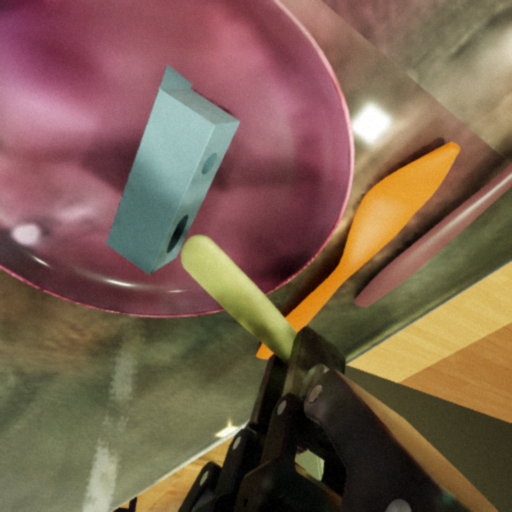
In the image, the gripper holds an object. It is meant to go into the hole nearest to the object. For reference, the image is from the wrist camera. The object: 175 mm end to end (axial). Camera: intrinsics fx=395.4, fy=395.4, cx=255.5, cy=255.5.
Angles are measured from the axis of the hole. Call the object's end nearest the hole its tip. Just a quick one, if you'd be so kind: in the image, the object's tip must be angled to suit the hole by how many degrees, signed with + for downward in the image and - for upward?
+10°
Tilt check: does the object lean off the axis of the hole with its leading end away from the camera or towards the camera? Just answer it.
away
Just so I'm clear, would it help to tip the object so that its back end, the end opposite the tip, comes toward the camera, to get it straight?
No
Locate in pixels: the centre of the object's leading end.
[185, 242]
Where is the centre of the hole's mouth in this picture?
[177, 234]
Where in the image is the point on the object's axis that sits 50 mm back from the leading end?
[266, 324]
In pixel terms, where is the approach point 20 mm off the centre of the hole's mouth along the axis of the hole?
[214, 260]
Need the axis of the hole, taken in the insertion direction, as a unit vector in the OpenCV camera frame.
[-0.81, -0.57, 0.11]
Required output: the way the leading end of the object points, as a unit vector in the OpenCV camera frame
[-0.70, -0.69, 0.16]
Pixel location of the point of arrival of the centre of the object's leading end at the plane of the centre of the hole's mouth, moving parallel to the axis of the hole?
[177, 236]
